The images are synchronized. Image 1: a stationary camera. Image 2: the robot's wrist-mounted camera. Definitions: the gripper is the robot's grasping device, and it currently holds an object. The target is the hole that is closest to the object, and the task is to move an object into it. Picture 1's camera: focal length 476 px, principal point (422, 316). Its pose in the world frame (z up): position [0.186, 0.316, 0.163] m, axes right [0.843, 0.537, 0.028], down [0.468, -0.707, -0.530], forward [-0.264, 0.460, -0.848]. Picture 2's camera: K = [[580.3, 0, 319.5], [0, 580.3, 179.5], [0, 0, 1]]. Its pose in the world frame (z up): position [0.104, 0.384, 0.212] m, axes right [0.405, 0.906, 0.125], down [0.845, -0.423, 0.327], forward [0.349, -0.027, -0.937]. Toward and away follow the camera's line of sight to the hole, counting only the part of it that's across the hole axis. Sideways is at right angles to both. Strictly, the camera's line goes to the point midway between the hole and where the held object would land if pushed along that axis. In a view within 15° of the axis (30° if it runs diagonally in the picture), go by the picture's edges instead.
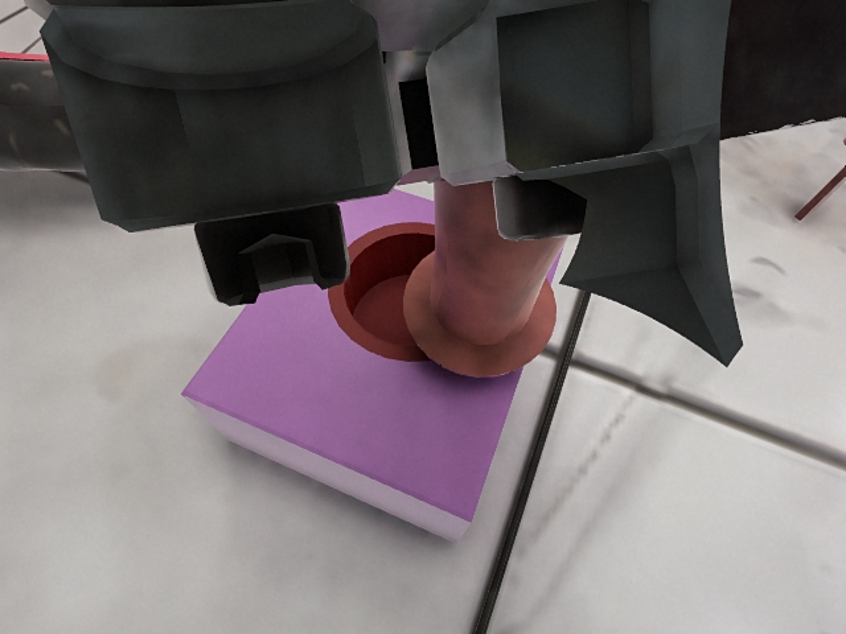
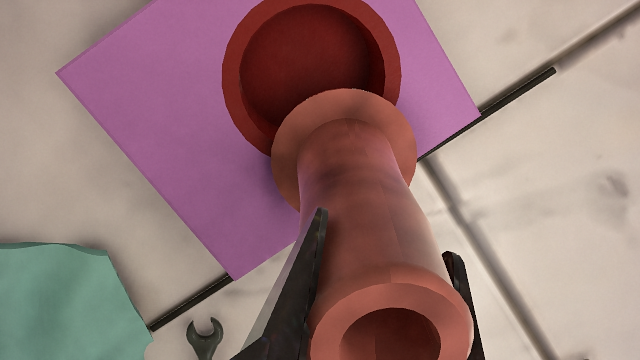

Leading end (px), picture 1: (478, 307)
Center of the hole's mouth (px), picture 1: (413, 285)
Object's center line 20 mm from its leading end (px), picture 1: (487, 271)
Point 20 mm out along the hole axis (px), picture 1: (414, 243)
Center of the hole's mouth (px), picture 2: (313, 80)
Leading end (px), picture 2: (343, 156)
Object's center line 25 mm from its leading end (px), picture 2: (351, 192)
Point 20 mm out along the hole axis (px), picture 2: (321, 93)
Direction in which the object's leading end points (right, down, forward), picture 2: [-0.05, -0.40, 0.91]
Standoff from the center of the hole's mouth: 8.2 mm
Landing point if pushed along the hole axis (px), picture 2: (339, 149)
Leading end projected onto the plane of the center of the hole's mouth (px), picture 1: (475, 322)
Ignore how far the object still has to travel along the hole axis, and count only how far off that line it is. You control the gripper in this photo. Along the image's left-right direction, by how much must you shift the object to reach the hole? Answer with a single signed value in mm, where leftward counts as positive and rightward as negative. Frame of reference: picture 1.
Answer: +20.1 mm
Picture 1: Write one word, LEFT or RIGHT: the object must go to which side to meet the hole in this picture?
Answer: LEFT
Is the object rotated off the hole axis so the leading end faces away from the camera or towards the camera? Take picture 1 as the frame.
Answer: Away
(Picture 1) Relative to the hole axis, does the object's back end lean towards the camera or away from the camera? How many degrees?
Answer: 6° towards
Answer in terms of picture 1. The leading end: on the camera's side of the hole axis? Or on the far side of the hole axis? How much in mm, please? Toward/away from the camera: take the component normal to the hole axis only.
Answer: 11.2 mm to the camera's side
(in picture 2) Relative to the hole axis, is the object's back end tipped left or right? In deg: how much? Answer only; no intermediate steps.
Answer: 6° left
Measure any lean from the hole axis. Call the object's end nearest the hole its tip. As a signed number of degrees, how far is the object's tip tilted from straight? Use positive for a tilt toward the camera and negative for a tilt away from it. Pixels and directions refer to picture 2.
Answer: +2°
